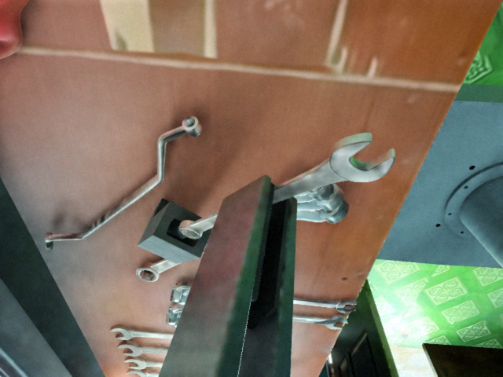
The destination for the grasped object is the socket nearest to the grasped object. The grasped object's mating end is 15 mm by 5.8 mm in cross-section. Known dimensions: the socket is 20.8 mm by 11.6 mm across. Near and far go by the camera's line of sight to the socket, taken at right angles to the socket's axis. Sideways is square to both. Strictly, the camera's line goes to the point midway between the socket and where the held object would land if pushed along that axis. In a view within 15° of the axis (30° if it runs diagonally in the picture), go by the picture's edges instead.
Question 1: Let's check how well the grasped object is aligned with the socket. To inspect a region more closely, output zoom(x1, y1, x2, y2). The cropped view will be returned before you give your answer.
zoom(150, 180, 250, 280)
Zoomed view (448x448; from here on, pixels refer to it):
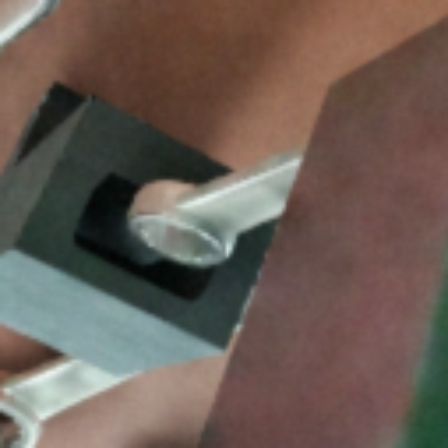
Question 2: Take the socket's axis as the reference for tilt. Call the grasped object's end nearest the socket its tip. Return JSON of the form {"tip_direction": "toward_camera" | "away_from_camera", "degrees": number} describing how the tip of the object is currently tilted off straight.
{"tip_direction": "toward_camera", "degrees": 12.6}
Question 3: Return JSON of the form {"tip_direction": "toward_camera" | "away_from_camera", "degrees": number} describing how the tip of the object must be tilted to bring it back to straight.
{"tip_direction": "away_from_camera", "degrees": 12.6}
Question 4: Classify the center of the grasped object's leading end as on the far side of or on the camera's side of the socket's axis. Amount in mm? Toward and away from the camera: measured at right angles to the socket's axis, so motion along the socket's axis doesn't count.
Far side, 0.2 mm
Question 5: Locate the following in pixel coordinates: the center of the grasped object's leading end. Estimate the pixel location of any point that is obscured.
[156, 235]
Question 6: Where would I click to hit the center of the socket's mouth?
[151, 237]
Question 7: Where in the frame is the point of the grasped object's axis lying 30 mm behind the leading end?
[275, 185]
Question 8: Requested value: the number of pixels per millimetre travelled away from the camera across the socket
6.9
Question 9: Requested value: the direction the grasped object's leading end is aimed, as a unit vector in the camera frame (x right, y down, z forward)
[-0.66, 0.31, 0.68]
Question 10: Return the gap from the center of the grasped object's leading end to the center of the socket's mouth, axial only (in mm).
1.5 mm
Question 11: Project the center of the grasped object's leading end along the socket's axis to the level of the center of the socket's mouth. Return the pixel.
[153, 237]
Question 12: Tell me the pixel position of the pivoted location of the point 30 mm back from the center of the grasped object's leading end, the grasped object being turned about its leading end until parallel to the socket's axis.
[229, 198]
